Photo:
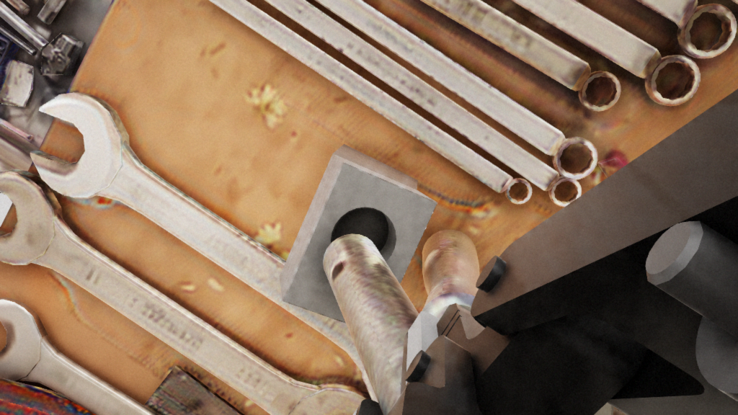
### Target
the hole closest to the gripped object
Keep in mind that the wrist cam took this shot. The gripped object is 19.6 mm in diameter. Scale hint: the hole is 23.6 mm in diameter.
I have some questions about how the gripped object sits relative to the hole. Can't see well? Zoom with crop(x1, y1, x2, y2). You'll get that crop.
crop(240, 170, 460, 390)
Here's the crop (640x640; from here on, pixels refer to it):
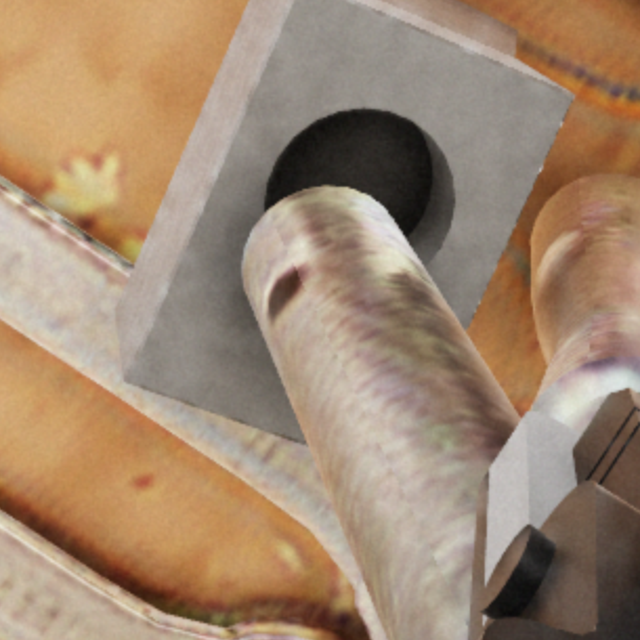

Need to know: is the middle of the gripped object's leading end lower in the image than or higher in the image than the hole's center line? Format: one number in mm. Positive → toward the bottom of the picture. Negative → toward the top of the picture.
+6

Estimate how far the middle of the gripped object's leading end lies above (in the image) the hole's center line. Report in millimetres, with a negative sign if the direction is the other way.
-6

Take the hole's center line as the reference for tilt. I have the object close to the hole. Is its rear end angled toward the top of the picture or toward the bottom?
Bottom

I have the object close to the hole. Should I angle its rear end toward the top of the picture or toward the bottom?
Top

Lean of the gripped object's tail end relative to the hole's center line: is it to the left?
no

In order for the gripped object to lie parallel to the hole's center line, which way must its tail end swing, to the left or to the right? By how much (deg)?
left, 1.9°

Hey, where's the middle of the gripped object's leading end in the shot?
(323, 263)

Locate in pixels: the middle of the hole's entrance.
(360, 203)

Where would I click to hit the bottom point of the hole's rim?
(360, 296)

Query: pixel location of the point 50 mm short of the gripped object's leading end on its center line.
(430, 470)

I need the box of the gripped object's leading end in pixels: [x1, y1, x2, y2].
[241, 185, 403, 339]

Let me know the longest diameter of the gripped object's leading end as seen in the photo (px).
166 px

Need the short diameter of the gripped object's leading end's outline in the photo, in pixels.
150 px

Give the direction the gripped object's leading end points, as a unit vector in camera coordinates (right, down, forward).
[-0.22, -0.29, 0.93]

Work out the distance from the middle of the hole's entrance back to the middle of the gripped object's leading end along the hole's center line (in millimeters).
5 mm

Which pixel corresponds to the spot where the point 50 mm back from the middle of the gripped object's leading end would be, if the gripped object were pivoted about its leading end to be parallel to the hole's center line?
(413, 423)
